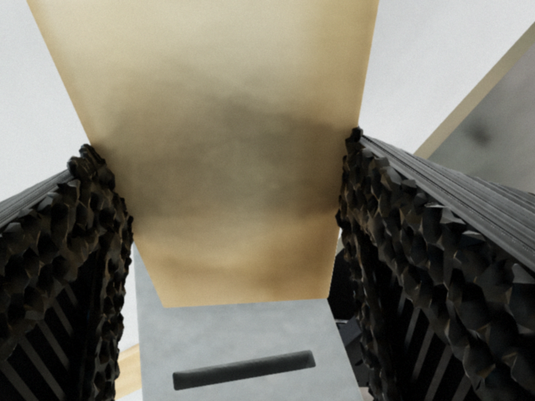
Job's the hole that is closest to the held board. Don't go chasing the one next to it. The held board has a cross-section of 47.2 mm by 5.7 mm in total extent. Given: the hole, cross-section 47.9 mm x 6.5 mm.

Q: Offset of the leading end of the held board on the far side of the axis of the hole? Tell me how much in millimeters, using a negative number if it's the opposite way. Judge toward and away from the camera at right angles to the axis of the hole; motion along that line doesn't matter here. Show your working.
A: Leading end at (244, 295), hole at (244, 369)
Gap along the axis ≈ 34.0 mm
Pushed straight in, it lands at (242, 350)
Its miss has a component of 18.9 px away from the camera
Scale that way ≈ 2.71 px/mm
Offset = 18.9 / 2.71 = 7.0 mm
Answer: 7.0

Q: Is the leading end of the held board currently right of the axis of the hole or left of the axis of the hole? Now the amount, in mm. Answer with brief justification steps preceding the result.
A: Leading end at (244, 295), hole at (244, 369)
Gap along the axis ≈ 34.0 mm
Pushed straight in, it lands at (242, 350)
Its miss has a component of 3.1 px left
Scale that way ≈ 2.95 px/mm
Offset = 3.1 / 2.95 = 1.1 mm
Answer: Left, 1.1 mm

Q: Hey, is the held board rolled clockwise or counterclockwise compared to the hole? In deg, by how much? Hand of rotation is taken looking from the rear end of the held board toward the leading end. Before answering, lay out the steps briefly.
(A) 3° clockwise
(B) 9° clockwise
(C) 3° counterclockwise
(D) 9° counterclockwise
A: Across its leading end, its midline runs from (163, 300) to (327, 290)
Matched to the hole, that would run from (163, 311) to (324, 279)
So it's rolled about 9° clockwise
Answer: B

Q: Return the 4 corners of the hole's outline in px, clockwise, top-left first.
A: (172, 372), (311, 349), (316, 366), (174, 390)

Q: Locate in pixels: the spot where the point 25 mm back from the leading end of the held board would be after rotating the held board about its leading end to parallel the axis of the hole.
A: (246, 238)
